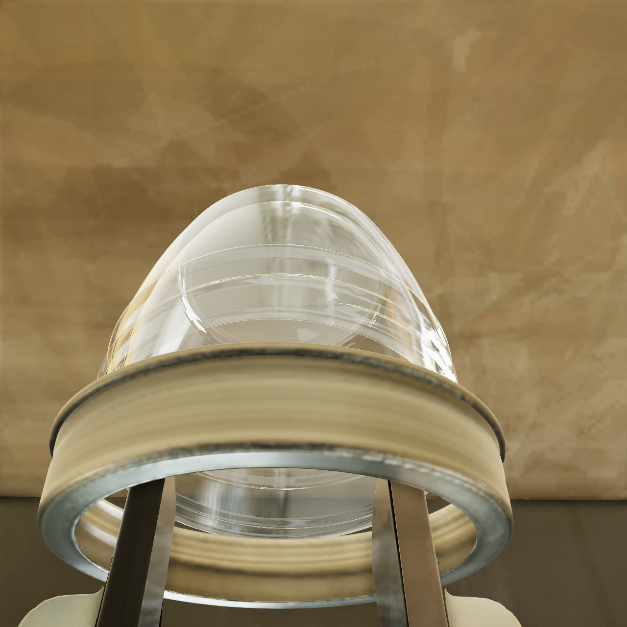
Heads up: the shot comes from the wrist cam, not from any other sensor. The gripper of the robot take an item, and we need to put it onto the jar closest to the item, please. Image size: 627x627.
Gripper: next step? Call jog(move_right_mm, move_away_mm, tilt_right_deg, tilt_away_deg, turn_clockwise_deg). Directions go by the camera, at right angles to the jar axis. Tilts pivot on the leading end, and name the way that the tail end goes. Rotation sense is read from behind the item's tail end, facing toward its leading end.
jog(-0.6, 11.5, 0, -11, 0)
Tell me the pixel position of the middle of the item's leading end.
[280, 466]
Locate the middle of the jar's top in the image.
[278, 447]
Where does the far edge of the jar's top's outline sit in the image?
[275, 543]
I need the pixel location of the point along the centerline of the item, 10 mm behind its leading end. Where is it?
[279, 514]
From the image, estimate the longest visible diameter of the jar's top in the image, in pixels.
368
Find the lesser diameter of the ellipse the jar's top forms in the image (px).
232
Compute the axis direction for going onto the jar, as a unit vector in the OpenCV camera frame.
[-0.01, -0.65, 0.76]
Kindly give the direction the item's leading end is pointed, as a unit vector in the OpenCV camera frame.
[-0.01, -0.79, 0.62]
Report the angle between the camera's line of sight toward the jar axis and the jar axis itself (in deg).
52
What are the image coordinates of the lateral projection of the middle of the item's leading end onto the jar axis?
[276, 498]
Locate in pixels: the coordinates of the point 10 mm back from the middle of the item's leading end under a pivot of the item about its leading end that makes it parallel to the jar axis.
[279, 509]
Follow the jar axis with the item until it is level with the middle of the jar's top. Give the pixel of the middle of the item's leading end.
[282, 414]
